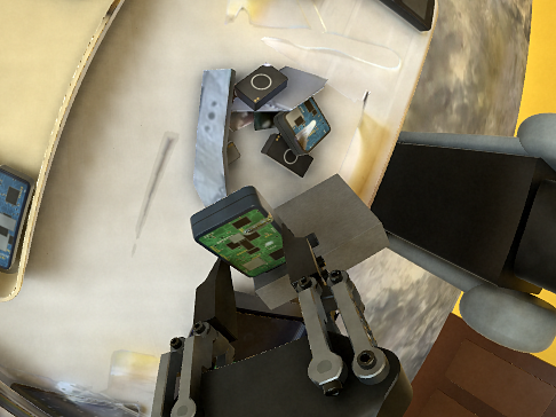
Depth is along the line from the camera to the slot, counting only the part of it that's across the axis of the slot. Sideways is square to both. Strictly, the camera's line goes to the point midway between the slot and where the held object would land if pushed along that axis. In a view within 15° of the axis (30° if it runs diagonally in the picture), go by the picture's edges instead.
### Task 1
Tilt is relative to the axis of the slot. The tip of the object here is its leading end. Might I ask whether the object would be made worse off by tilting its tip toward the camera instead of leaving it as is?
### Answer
No
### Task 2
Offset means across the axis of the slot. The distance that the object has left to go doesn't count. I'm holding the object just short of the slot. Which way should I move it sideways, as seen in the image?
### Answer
Right.
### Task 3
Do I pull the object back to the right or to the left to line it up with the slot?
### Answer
right
